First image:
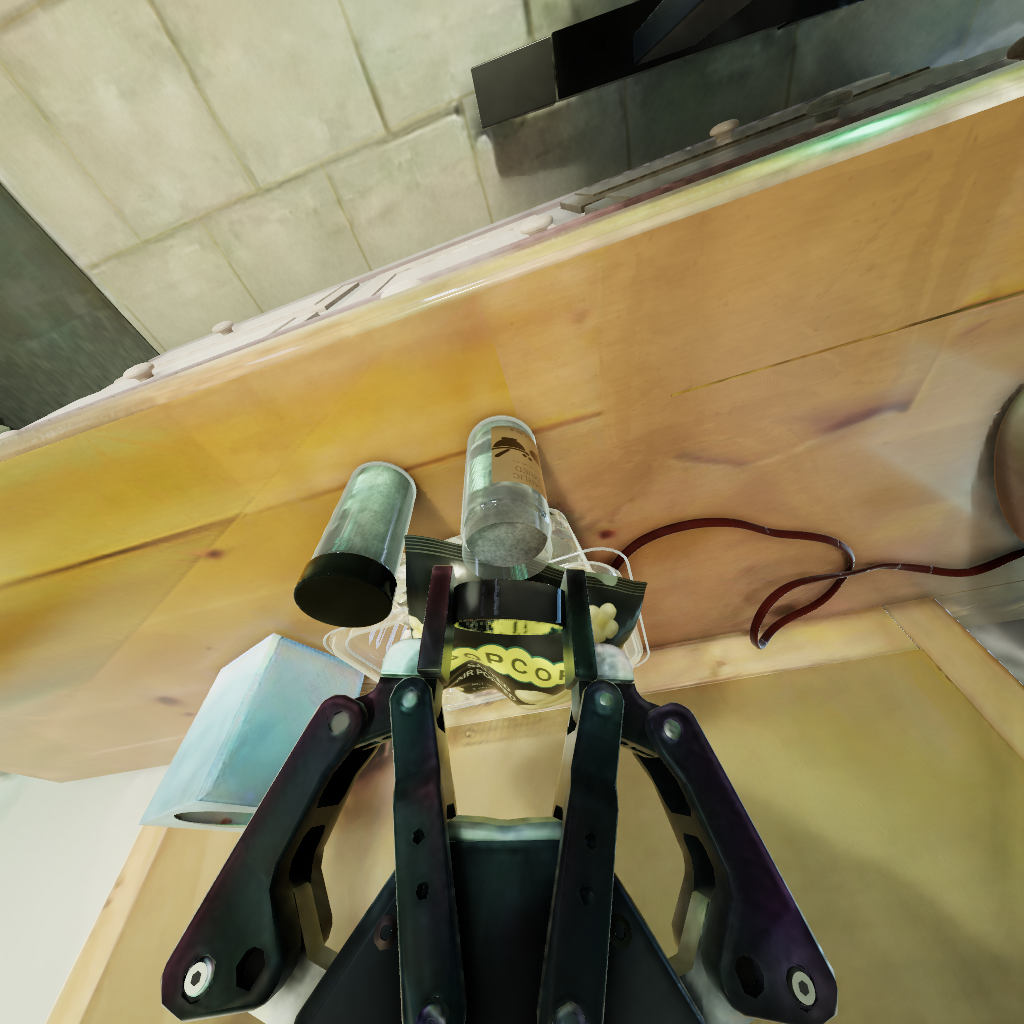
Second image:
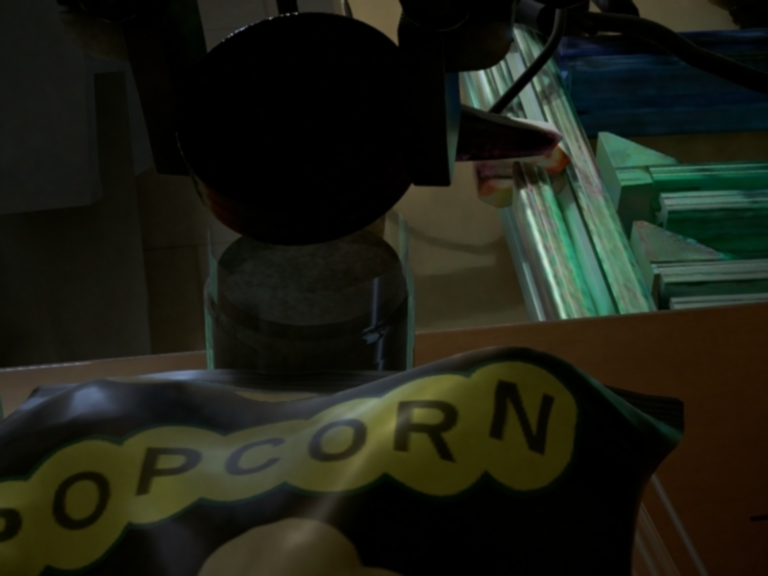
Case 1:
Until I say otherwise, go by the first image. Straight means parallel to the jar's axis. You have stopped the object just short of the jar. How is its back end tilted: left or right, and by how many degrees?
Left, 6°
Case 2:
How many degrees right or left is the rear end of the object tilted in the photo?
6° left.
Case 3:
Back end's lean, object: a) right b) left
b
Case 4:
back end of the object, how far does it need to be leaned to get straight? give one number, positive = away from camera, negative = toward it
-23°
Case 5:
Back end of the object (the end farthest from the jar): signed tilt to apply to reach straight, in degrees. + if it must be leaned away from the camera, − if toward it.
-23°
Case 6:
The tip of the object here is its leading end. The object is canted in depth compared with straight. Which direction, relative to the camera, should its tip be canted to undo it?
Away from the camera
